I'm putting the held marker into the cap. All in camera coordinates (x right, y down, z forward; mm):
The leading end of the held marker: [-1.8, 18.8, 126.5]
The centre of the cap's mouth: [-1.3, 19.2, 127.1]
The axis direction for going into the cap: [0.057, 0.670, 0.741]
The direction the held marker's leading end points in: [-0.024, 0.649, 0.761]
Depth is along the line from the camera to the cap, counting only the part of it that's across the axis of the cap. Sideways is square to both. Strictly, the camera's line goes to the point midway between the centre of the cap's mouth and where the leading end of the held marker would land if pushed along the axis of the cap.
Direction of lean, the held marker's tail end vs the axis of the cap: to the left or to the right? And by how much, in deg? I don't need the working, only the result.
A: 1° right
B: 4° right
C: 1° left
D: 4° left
B

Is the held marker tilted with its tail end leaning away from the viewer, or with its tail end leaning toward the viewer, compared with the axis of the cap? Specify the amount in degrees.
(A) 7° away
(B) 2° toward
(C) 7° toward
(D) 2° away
B

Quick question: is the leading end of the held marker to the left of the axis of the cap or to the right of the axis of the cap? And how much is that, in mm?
0.4 mm left
